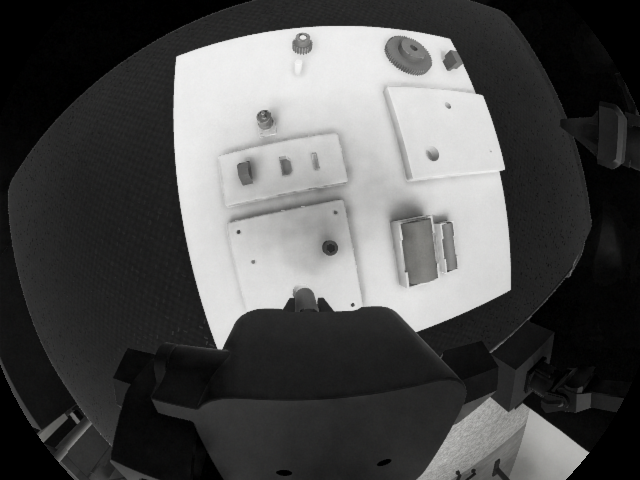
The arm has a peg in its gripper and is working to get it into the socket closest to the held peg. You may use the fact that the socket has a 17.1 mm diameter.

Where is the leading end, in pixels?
(304, 296)
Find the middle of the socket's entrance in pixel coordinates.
(301, 292)
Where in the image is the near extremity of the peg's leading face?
(303, 287)
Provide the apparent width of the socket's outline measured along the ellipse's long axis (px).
19 px
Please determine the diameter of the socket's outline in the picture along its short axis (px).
18 px
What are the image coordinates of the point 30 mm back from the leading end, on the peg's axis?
(306, 309)
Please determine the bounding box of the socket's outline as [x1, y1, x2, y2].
[292, 283, 311, 301]
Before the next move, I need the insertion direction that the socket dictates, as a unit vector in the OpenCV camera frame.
[-0.10, -0.06, 0.99]
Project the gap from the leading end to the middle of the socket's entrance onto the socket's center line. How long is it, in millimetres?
Unclear at this size: about 13 to 36 mm. A closer look would settle it.
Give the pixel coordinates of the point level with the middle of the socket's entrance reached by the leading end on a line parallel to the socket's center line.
(303, 289)
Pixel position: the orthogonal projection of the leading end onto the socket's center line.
(302, 300)
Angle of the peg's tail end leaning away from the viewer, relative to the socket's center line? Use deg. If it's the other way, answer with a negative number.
0
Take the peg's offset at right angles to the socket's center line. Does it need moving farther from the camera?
Yes.
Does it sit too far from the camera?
No.
